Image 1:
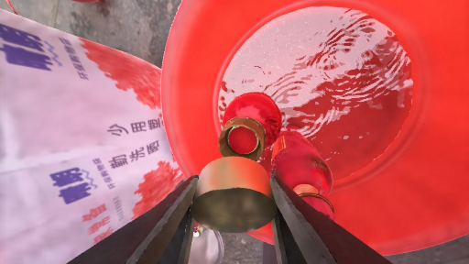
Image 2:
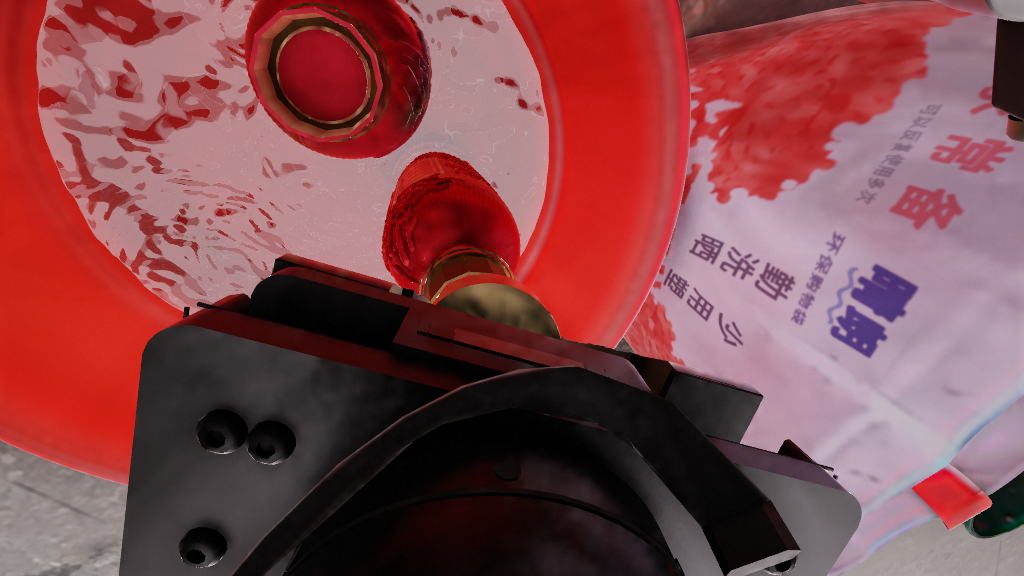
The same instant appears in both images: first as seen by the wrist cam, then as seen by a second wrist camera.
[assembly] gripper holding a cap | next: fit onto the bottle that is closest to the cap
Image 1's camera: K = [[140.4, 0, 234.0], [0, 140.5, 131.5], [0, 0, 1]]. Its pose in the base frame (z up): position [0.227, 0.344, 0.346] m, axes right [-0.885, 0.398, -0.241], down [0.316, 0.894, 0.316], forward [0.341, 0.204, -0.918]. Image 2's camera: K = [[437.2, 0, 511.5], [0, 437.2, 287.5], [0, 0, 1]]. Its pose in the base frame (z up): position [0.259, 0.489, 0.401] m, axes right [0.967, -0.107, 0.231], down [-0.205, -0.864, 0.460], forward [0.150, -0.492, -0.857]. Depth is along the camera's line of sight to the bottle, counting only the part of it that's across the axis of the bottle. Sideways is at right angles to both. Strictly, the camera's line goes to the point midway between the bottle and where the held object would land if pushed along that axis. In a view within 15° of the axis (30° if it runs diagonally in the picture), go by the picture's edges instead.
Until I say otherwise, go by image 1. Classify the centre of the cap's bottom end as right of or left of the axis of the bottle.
Right
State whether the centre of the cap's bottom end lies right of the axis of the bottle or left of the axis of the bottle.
Right
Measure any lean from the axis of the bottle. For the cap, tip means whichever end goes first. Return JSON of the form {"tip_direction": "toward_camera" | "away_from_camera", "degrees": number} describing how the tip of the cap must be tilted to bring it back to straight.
{"tip_direction": "away_from_camera", "degrees": 9}
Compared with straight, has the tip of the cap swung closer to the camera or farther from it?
closer
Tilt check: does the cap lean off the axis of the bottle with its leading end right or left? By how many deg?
Left, 18 degrees
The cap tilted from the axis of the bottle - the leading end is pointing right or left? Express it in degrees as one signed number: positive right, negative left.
-18
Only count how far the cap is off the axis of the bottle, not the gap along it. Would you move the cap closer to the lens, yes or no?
Yes
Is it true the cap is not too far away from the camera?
No
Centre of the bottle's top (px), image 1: [239, 146]
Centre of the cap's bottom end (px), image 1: [233, 181]
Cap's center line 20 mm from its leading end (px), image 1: [233, 210]
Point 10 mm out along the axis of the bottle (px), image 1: [237, 151]
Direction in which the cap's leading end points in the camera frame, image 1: [0.00, -0.54, 0.84]
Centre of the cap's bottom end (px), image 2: [487, 336]
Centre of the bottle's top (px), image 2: [474, 312]
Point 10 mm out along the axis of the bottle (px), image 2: [477, 324]
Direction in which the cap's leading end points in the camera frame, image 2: [-0.07, -0.19, 0.98]
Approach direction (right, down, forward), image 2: [-0.23, -0.46, 0.86]
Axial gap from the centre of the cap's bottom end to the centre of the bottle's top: 35.3 mm
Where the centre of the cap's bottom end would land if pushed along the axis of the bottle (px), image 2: [473, 292]
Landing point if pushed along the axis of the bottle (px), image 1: [243, 157]
